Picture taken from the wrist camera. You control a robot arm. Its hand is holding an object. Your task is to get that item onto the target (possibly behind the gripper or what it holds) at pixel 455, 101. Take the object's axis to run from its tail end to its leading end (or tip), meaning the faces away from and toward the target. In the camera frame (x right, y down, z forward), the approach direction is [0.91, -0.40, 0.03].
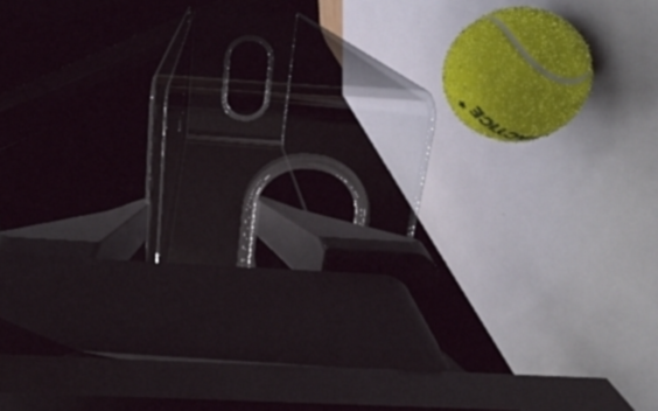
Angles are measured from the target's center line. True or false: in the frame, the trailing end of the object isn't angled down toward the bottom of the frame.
True
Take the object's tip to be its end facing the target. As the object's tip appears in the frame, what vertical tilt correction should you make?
Tip tilted up
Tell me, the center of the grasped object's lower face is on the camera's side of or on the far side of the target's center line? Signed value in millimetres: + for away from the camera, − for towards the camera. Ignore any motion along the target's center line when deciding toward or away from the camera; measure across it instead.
-2.0
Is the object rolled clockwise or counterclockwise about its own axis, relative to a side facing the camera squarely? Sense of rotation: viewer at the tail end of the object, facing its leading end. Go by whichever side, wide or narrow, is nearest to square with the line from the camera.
clockwise
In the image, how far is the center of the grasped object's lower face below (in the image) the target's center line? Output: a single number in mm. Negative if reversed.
-11.3
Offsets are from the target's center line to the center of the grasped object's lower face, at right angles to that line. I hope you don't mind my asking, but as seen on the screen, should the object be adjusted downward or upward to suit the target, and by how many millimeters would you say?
Downward, 11.3 mm
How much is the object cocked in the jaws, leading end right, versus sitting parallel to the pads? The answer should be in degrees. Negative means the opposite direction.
89
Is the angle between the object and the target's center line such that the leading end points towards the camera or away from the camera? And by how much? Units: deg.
4° away
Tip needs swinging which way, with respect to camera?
Toward the camera.
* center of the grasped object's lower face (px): (323, 134)
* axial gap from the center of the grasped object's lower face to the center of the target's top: 67.0 mm
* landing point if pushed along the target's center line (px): (446, 79)
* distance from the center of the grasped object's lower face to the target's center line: 11.4 mm
